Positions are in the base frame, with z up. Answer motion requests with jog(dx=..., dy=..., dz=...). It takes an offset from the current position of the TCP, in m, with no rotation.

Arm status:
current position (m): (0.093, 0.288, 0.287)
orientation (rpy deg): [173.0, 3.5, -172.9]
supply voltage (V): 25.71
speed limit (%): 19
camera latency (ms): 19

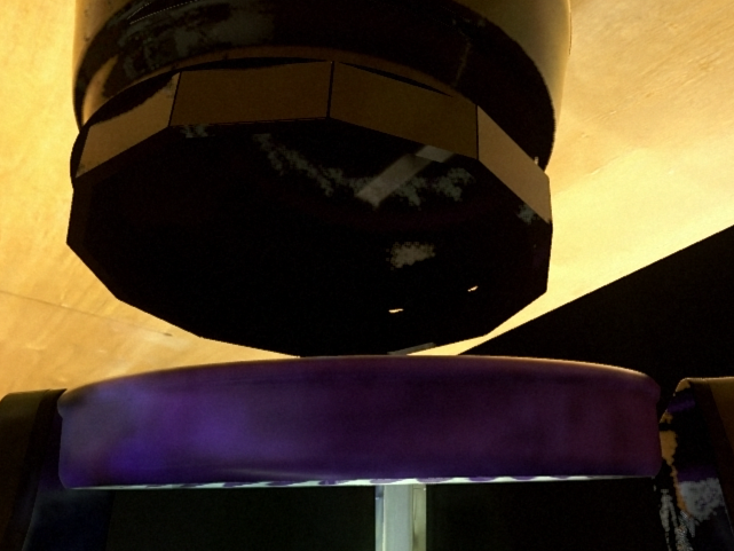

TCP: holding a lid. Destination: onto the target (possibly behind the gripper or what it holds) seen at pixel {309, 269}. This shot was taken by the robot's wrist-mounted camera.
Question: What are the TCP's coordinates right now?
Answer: (0.093, 0.288, 0.287)

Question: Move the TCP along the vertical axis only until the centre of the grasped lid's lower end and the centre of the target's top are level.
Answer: jog(dx=0.000, dy=0.000, dz=-0.016)

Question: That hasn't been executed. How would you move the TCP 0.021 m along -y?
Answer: jog(dx=0.000, dy=-0.021, dz=0.000)
